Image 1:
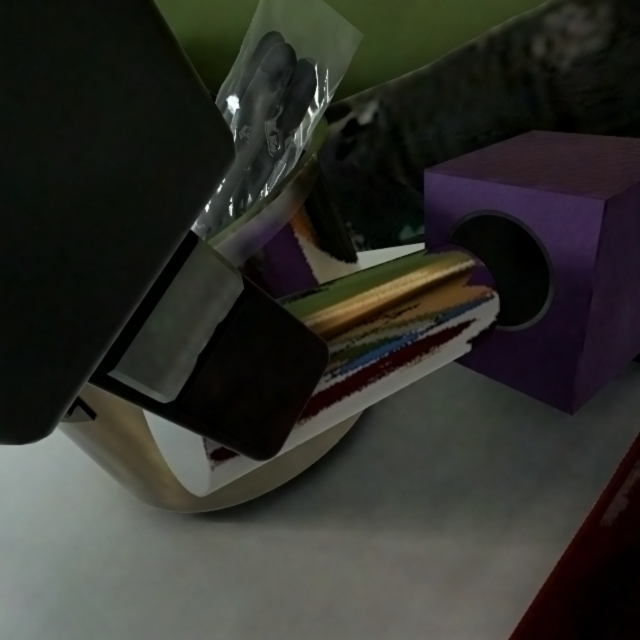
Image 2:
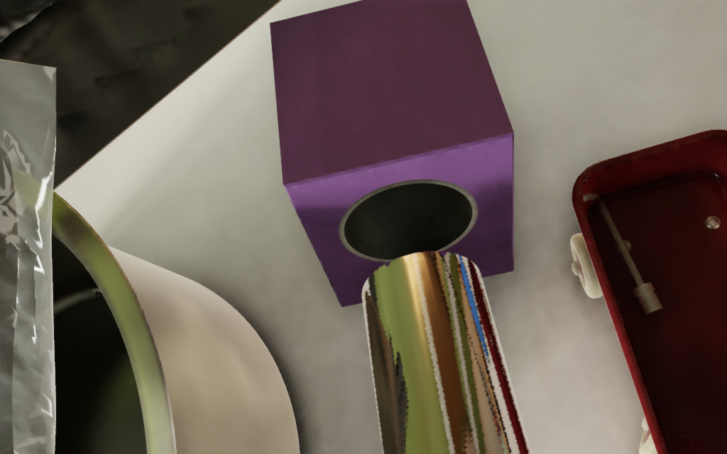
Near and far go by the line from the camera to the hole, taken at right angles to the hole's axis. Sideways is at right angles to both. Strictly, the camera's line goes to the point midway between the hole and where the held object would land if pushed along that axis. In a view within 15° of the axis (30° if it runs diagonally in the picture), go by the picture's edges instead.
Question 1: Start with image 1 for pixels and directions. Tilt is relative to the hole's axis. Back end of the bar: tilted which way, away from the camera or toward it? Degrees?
Toward the camera, 3.5°
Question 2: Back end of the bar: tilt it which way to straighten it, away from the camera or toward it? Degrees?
Away from the camera, 3.5°
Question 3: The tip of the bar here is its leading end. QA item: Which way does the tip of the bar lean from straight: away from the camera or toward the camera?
The tip leans 3.5° away from the camera.
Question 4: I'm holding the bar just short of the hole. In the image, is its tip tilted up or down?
Down
